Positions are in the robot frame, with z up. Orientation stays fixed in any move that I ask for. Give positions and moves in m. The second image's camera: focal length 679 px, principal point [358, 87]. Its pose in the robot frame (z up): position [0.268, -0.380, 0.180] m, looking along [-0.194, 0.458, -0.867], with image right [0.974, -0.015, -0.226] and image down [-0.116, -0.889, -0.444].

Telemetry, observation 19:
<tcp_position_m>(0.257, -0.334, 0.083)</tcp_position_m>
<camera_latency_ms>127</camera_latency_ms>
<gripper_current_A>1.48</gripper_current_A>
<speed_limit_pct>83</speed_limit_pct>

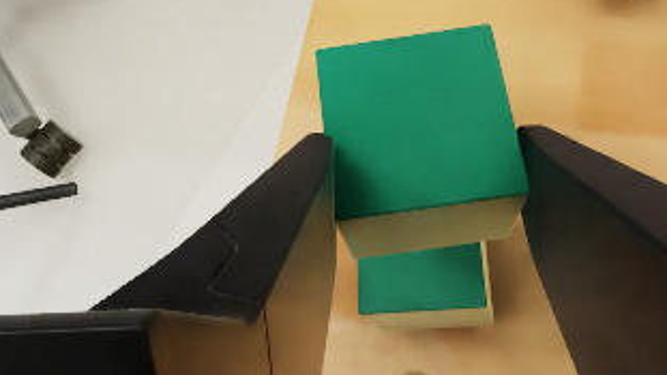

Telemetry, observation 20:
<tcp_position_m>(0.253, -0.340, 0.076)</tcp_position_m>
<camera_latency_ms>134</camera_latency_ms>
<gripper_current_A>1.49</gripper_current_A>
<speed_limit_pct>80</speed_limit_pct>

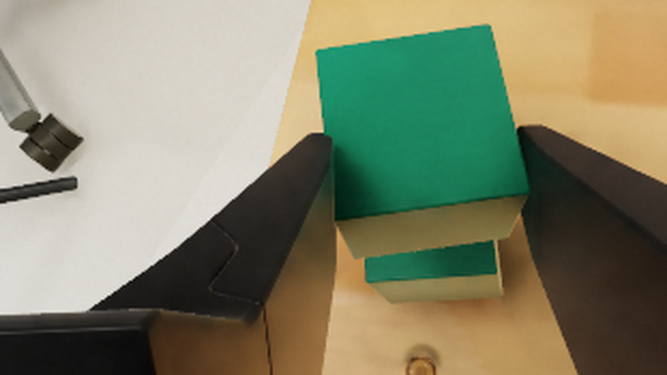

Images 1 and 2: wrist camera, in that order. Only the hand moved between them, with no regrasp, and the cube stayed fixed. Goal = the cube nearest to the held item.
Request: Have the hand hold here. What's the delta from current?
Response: (0.000, 0.000, 0.000)

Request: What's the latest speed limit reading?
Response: 80%
